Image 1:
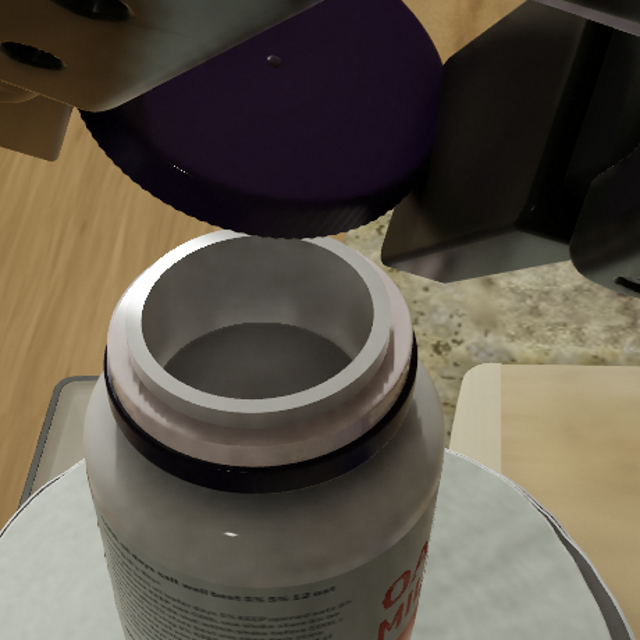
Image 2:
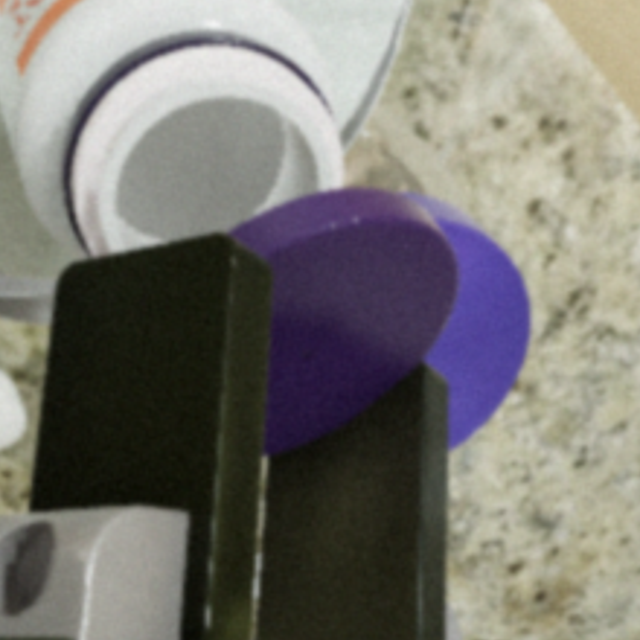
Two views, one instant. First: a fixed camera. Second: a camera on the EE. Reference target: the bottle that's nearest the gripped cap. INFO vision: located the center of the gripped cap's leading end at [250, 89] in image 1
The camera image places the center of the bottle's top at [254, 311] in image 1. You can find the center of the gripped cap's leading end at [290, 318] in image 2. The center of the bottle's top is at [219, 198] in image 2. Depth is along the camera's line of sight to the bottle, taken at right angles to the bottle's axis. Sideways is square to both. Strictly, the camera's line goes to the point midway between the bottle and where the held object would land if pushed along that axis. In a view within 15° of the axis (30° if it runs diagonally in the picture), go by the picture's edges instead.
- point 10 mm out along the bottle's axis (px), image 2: [238, 230]
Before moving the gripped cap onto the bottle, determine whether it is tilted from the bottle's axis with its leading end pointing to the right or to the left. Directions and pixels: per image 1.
left
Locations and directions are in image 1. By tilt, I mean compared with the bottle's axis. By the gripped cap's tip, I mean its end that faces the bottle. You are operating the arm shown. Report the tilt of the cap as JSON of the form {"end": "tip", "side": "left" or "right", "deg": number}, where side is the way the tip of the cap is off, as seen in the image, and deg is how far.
{"end": "tip", "side": "left", "deg": 21}
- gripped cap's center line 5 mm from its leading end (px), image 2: [310, 351]
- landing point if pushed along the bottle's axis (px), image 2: [220, 200]
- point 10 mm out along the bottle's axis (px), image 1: [253, 252]
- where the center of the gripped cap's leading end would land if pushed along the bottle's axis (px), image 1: [255, 311]
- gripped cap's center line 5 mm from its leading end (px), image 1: [268, 52]
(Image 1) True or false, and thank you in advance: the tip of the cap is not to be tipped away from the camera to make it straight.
True
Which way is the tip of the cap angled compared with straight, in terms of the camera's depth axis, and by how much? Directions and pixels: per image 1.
Away from the camera, 8°
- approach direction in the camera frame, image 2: [-0.27, -0.48, 0.83]
